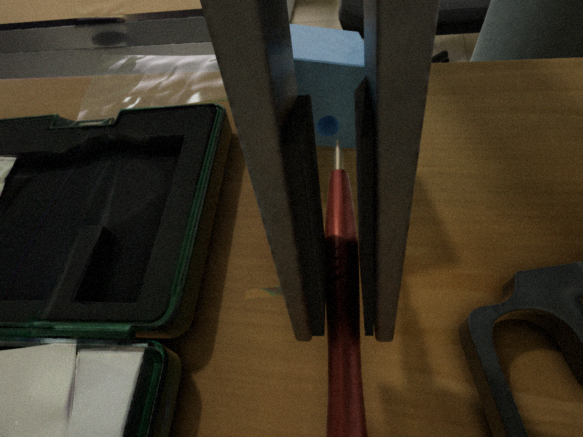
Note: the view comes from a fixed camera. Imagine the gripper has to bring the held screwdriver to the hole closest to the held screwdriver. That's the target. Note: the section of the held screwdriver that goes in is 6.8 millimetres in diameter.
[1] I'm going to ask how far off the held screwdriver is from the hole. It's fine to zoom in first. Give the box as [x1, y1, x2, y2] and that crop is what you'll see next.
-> [290, 120, 390, 220]
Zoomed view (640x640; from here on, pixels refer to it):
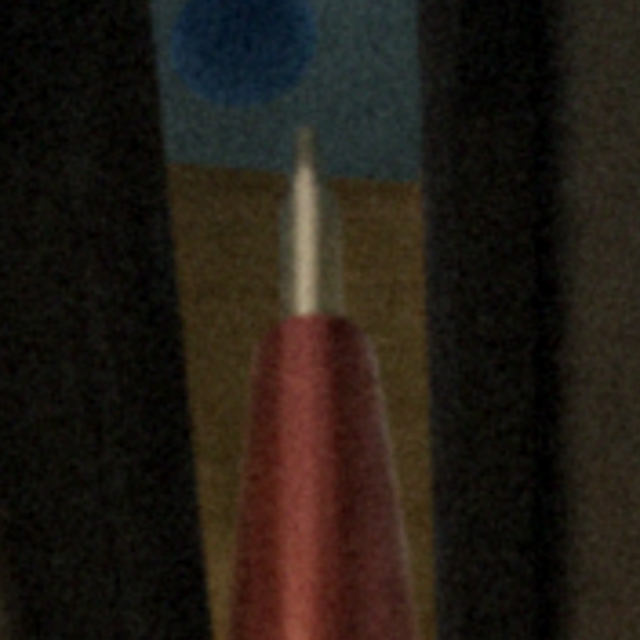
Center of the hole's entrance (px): x=243, y=41
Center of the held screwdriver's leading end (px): x=306, y=119
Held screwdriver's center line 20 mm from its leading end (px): x=313, y=363
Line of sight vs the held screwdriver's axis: 40°
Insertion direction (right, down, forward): [-0.02, -0.68, 0.73]
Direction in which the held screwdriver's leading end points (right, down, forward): [0.06, -0.80, 0.60]
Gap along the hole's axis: 5.2 mm
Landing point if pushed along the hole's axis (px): x=296, y=75

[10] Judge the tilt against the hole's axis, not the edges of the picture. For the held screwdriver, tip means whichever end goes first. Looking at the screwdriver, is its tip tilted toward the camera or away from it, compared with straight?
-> toward

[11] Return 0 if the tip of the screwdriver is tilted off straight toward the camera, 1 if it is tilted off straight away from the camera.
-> 0

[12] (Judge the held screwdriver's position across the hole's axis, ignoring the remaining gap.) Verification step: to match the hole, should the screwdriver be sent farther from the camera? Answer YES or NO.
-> NO

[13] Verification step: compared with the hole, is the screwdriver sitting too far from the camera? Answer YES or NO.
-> YES

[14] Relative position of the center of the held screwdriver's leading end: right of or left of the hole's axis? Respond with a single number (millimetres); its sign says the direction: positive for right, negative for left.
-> 2.7

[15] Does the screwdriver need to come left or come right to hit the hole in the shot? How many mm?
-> Left, 2.7 mm
